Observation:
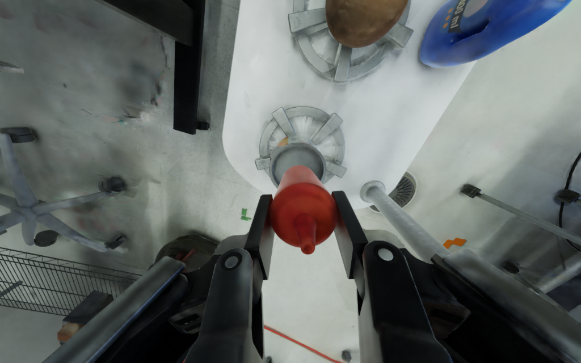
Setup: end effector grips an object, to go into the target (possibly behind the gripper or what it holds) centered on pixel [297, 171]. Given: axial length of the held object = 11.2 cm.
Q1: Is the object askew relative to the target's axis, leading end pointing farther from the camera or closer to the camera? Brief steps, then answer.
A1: If it were straight, the object would be seen about 25° from end-on
It's seen about 12° from end-on
Its rear end leans 25 - 12 = 13° closer to the camera, so its leading end points farther from the camera
Answer: farther
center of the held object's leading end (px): (299, 182)
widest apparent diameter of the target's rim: 51 px
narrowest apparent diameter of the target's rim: 47 px
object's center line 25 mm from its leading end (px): (299, 188)
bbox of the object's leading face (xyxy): [281, 165, 316, 198]
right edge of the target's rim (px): (323, 168)
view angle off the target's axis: 21°

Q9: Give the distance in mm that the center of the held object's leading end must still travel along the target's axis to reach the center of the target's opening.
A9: Can't tell exactly at this size: about 18 to 39 mm. A closer look would settle it.
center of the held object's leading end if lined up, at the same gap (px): (298, 182)
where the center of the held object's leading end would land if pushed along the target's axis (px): (298, 171)
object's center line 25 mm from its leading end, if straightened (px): (300, 194)
